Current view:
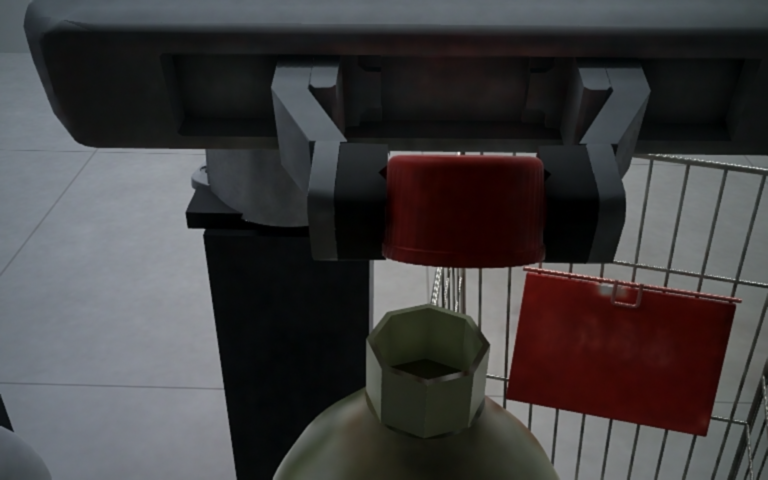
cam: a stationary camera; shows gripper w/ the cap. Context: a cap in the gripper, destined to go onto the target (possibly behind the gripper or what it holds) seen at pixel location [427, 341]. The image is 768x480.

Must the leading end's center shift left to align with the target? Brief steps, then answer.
Leading end at (462, 255), target at (427, 341)
Gap along the axis ≈ 21.4 mm
Pushed straight on, it lands at (455, 341)
Its miss has a component of 27.8 px right
Scale that way ≈ 4.86 px/mm
Offset = 27.8 / 4.86 = 5.7 mm
So: yes
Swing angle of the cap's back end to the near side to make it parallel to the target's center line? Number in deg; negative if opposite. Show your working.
If it were straight, the cap would be seen about 56° from end-on
It's seen about 82° from end-on
Its back end leans 82 - 56 = 26° to the far side, so its leading end points to the near side
So: +26
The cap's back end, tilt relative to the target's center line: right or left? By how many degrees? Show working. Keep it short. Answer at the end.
Leading end at (462, 255)
10 mm back along its center line: (463, 203)
If it were straight, that would be at (466, 210)
The difference has a component of 2.6 px left
At about 5.37 px/mm, that's 2.6 / 5.37 = 0.5 mm
Its back end leans asin(0.5 / 10) = 3° that way, so its leading end points right
So: 3° left
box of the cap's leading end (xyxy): [382, 244, 545, 269]
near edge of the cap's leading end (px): (461, 268)
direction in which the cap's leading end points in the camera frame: [-0.01, 0.99, 0.13]
